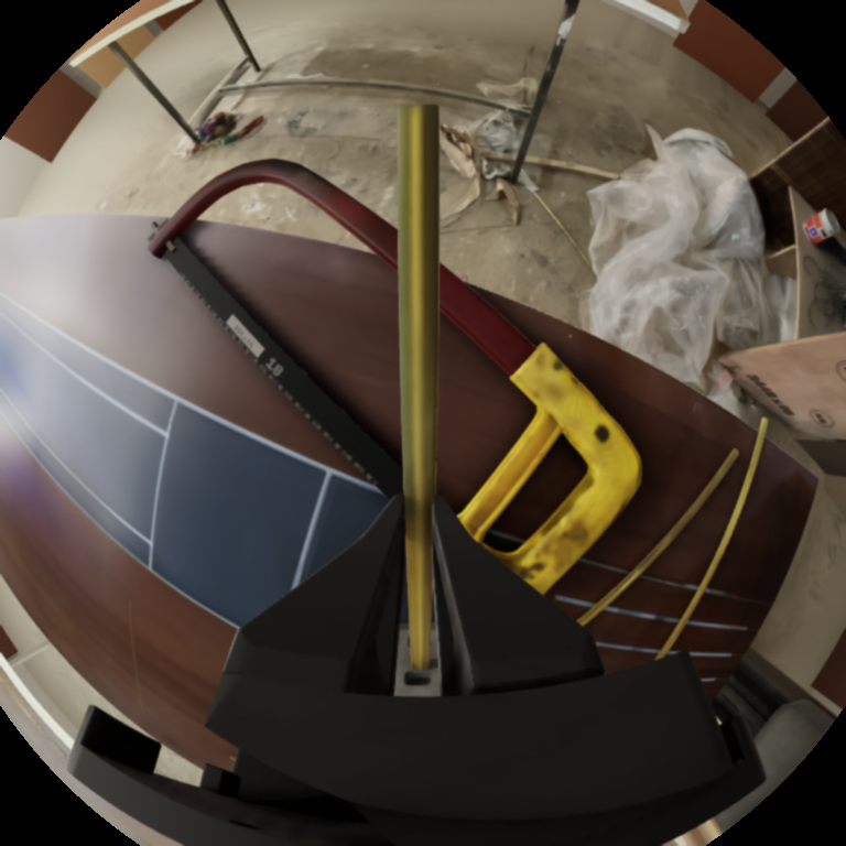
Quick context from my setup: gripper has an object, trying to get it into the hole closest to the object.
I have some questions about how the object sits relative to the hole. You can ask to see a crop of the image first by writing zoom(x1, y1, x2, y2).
zoom(360, 590, 480, 710)
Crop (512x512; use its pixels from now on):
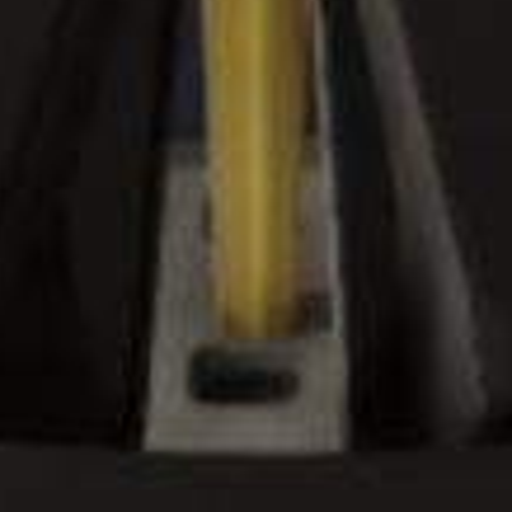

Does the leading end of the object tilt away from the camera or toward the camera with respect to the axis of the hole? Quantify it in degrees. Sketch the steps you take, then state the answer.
Leading end at (255, 322)
50 mm back along its center line: (253, 147)
If it were straight, that would be at (205, 137)
The difference has a component of 20.2 px toward the camera
At about 7.17 px/mm, that's 20.2 / 7.17 = 2.8 mm
Its back end leans asin(2.8 / 50) = 3° that way, so its leading end points away from the camera
So: away, 3°

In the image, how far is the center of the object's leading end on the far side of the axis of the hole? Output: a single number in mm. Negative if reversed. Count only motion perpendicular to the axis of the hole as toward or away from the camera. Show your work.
Leading end at (255, 322), hole at (243, 373)
Gap along the axis ≈ 2.1 mm
Pushed straight in, it lands at (256, 329)
Its miss has a component of 40.0 px away from the camera
Scale that way ≈ 6.19 px/mm
Offset = 40.0 / 6.19 = 6.5 mm
So: 6.5

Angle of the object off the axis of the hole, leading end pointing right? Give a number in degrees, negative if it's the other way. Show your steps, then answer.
Leading end at (255, 322)
50 mm back along its center line: (253, 147)
If it were straight, that would be at (205, 137)
The difference has a component of 43.4 px right
At about 8.98 px/mm, that's 43.4 / 8.98 = 4.8 mm
Its back end leans asin(4.8 / 50) = 6° that way, so its leading end points left
So: -6

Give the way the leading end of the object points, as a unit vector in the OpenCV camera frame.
[0.00, 0.90, 0.44]
